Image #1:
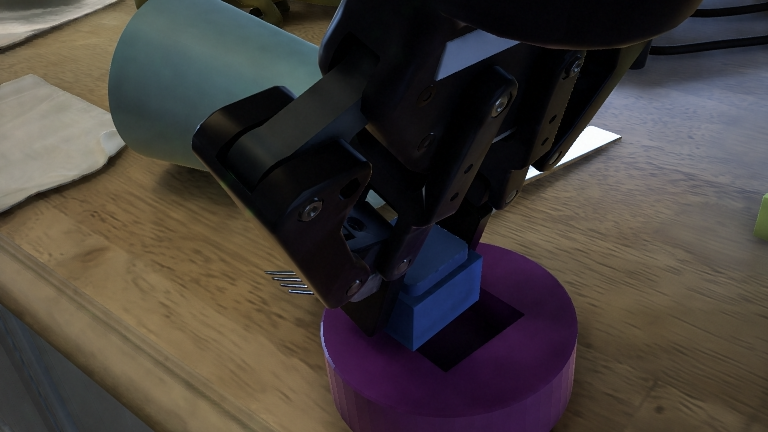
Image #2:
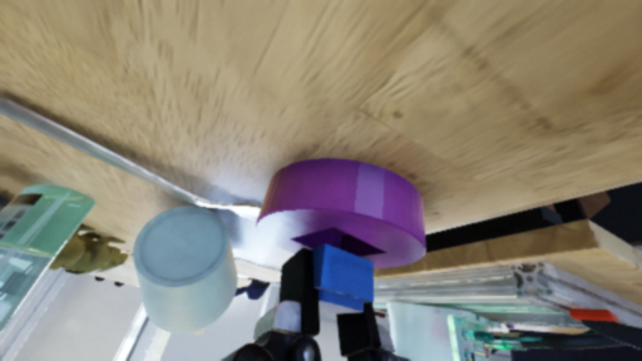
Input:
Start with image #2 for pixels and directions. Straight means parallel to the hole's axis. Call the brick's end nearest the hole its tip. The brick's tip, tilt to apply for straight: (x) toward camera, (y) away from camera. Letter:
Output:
x

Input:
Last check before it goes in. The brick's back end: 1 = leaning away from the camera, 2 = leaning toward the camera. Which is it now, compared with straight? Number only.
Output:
2

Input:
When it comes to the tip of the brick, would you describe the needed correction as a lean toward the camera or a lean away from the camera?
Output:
Toward

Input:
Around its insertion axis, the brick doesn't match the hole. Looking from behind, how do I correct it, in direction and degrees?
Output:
Clockwise by 5°

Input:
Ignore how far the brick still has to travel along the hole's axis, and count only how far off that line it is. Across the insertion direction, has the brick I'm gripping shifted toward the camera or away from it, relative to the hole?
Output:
It has shifted away from the camera.

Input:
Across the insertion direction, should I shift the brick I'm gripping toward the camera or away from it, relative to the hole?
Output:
I should shift it toward the camera.

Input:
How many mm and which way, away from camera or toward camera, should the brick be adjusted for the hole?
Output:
12.0 mm toward the camera.

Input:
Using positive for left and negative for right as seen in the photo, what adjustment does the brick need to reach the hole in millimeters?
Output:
-1.7 mm

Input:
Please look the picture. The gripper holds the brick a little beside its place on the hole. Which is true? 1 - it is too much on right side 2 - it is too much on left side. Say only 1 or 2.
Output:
2

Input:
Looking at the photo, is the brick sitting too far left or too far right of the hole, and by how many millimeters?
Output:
Too far left, 1.7 mm

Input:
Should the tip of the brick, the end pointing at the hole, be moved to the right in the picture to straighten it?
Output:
Yes

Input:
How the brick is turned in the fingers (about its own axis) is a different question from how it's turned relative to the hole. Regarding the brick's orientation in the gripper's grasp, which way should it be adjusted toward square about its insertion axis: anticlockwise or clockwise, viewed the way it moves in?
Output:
Clockwise

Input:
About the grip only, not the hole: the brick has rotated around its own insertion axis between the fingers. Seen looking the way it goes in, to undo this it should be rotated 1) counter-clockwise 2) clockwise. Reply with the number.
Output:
2

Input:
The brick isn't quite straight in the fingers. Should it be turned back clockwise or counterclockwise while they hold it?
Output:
It should be turned back clockwise, 2 degrees.
